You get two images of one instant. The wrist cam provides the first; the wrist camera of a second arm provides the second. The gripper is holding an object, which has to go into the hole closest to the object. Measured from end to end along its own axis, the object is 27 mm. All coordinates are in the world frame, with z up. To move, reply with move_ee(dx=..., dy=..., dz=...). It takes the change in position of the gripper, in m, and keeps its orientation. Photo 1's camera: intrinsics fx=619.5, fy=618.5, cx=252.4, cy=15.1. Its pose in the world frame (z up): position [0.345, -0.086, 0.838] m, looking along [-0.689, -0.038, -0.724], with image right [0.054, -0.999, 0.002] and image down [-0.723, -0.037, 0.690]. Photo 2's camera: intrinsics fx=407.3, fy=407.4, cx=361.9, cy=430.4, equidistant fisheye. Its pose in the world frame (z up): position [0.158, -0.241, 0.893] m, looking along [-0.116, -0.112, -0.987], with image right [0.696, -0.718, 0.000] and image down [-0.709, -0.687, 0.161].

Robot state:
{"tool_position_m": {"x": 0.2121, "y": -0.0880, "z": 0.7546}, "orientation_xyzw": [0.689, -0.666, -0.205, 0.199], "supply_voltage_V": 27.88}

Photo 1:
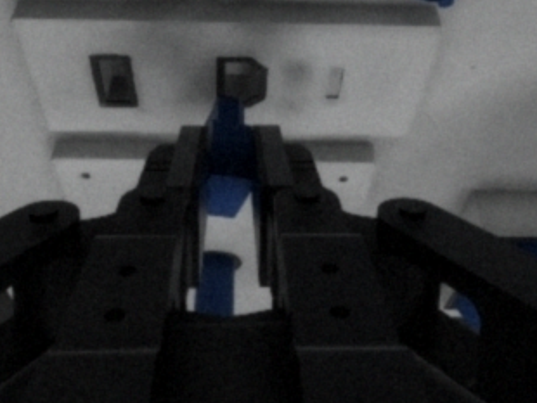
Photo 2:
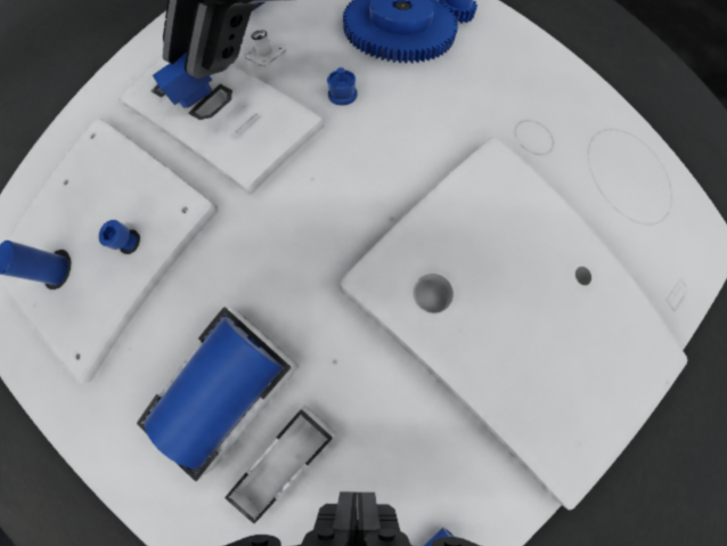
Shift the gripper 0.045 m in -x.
move_ee(dx=-0.0450, dy=0.0000, dz=0.0000)
